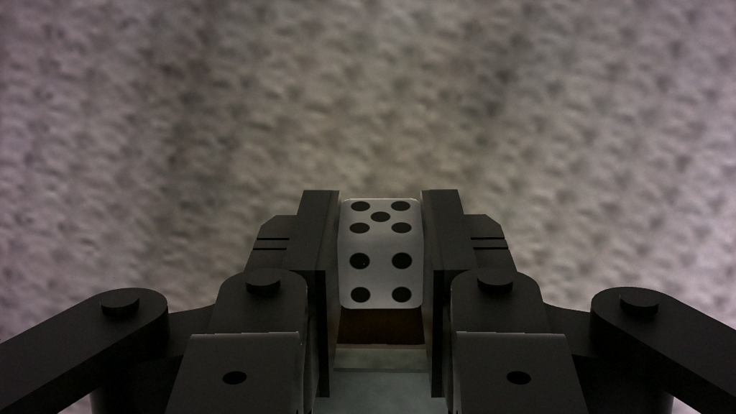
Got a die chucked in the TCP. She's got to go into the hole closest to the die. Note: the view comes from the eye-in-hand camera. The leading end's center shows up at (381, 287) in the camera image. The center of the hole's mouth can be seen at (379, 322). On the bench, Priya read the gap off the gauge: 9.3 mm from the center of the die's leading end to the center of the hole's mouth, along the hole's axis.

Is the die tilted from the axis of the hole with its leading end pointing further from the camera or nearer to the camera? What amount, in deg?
further, 14.7°
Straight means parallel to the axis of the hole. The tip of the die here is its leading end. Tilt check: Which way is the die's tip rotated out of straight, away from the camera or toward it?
The tip is rotated 14.7° away from the camera.
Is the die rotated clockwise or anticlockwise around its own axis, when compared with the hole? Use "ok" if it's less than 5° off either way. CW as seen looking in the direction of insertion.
ok
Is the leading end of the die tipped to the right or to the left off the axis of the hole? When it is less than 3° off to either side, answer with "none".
none
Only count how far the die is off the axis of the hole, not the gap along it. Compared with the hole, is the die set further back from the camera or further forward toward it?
Further forward
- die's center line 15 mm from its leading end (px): (380, 220)
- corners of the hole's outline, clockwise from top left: (334, 302), (428, 303), (430, 345), (325, 343)
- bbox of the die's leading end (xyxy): [338, 263, 423, 312]
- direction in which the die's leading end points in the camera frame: [0.02, 0.85, 0.52]
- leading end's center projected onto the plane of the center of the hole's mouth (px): (381, 331)
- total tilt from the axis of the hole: 14.7°
